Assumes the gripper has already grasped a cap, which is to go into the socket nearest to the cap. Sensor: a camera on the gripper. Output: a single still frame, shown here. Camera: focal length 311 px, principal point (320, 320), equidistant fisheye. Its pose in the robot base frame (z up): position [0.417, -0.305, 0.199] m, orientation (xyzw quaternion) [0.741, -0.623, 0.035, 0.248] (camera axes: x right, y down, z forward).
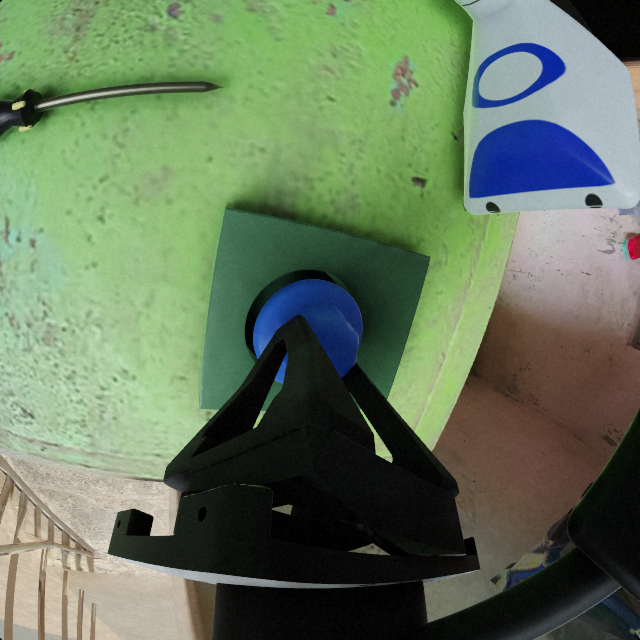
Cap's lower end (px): (309, 334)
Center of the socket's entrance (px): (304, 329)
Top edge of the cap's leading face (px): (308, 279)
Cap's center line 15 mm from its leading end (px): (320, 346)
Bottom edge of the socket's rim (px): (305, 380)
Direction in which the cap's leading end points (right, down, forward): [-0.35, -0.31, 0.88]
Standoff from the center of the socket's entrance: 3.3 mm
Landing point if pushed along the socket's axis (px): (307, 332)
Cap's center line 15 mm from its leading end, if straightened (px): (320, 347)
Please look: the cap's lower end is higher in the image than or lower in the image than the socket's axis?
Lower
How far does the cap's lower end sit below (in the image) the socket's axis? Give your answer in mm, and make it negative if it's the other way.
2.1
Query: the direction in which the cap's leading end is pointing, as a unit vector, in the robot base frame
[-0.01, -0.02, -1.00]
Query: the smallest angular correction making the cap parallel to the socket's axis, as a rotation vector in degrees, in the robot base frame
[1, -1, 0]
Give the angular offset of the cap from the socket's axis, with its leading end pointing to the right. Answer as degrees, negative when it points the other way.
0.8
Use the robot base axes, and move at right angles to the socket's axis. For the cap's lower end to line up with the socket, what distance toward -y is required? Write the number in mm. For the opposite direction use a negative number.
-1.9
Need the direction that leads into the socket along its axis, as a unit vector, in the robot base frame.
[0.00, 0.00, -1.00]
